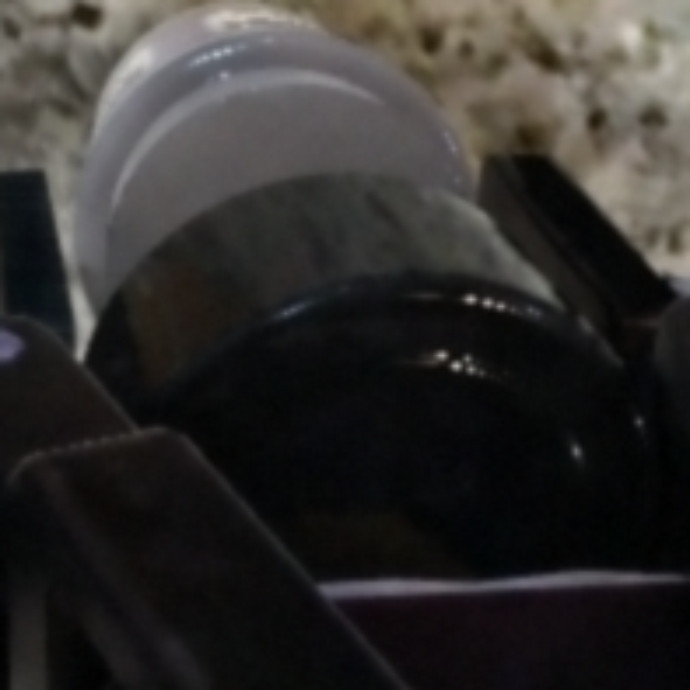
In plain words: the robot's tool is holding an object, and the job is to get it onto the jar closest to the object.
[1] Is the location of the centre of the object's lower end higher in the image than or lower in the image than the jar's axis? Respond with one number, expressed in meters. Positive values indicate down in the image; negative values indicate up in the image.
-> +0.0073
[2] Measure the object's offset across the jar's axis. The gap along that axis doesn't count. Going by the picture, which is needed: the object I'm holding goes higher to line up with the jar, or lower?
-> higher
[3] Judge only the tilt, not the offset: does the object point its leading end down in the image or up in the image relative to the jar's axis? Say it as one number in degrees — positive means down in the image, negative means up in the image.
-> -13
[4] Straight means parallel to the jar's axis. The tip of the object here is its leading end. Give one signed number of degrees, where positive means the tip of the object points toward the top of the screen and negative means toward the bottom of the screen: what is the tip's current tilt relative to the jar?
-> 13
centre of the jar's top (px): (289,267)
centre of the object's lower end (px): (319,401)
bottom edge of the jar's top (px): (282,445)
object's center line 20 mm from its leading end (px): (379,524)
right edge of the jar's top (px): (480,271)
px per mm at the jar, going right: 9.6
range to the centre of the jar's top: 16.9 cm
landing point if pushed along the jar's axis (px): (293,335)
